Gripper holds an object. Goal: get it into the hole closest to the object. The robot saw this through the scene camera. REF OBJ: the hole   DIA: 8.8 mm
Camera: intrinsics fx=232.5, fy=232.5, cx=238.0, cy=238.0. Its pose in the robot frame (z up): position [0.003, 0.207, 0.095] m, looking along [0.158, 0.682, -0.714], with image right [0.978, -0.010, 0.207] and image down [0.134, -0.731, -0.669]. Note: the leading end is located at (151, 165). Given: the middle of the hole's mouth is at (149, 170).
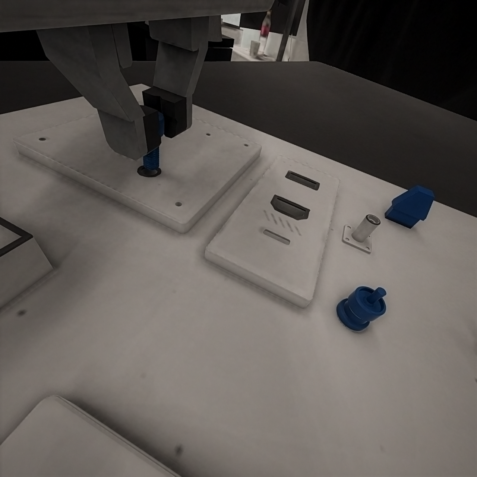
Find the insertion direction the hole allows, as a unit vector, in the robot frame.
[0.00, 0.00, -1.00]

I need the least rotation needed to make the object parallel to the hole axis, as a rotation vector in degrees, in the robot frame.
[-5, -3, 0]

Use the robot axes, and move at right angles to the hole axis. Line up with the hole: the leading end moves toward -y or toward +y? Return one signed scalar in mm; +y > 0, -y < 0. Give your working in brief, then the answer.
Move to the right ≈ -1.3 mm, along [0.96, 0.27, 0.00]
Move away from the viewer ≈ 2.1 mm, along [-0.27, 0.96, 0.00]
y: -1.3 × 0.27 + 2.1 × 0.96 = 1.7 mm
Final answer: +1.7

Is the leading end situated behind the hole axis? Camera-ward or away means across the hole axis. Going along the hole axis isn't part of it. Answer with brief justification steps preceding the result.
Leading end at (151, 165), hole at (149, 170)
Gap along the axis ≈ 4.4 mm
Pushed straight in, it lands at (151, 173)
Its miss has a component of 2.1 px toward the viewer
Scale that way ≈ 1.0 px/mm
Offset = 2.1 / 1.0 = 2.1 mm
Final answer: No

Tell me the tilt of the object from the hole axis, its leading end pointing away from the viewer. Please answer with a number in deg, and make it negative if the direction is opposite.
+6

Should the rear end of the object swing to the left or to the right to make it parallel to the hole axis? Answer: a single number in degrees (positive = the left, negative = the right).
+1

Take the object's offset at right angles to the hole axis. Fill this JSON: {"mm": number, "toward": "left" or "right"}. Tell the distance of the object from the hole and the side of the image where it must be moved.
{"mm": 1.3, "toward": "left"}
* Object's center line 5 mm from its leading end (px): (151, 158)
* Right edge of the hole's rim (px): (157, 171)
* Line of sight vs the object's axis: 52°
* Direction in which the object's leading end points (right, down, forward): [-0.26, 0.59, 0.77]
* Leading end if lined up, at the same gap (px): (148, 163)
